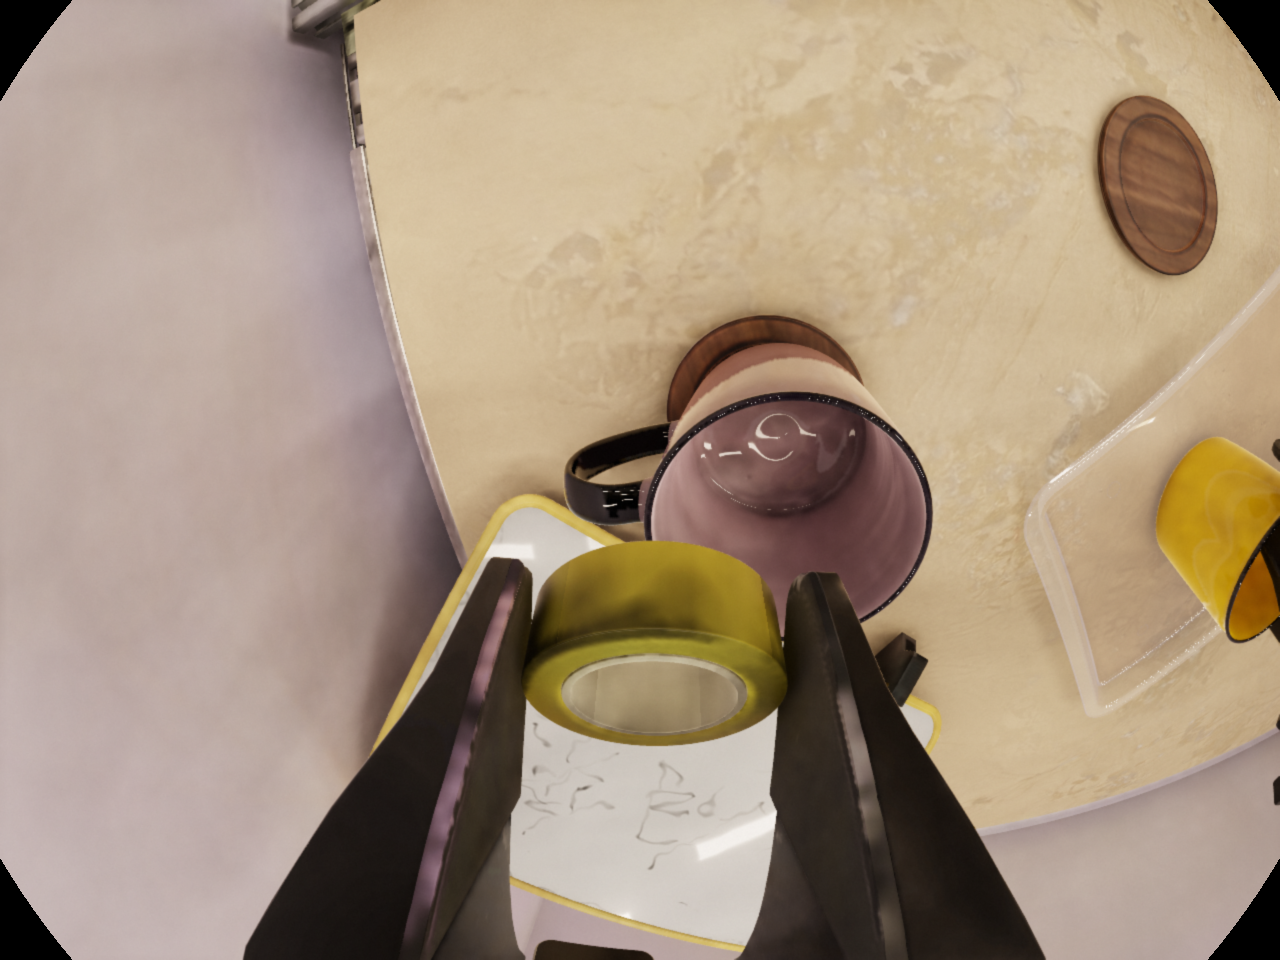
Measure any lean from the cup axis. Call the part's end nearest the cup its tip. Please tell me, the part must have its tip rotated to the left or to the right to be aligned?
To the right.
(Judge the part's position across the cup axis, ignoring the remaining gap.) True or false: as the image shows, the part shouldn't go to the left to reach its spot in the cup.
True
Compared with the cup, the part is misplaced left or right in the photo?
Left
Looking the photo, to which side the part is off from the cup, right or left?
Left
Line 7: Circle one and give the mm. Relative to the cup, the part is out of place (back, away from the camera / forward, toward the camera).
Forward, toward the camera, 15 mm
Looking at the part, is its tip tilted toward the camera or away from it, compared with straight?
toward
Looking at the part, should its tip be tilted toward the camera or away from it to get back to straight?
away
